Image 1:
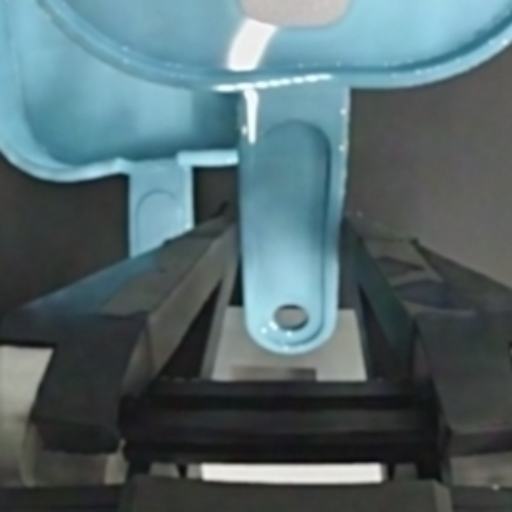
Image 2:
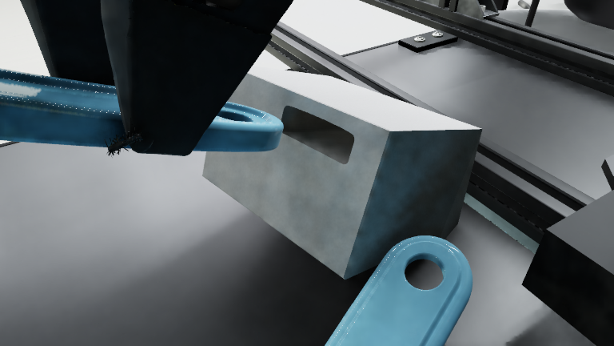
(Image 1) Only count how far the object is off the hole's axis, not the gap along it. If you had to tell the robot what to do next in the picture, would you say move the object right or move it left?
I'd say move it left.

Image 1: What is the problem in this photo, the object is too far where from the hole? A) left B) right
B

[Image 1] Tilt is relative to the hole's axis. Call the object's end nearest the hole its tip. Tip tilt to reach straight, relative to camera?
4° toward the camera.
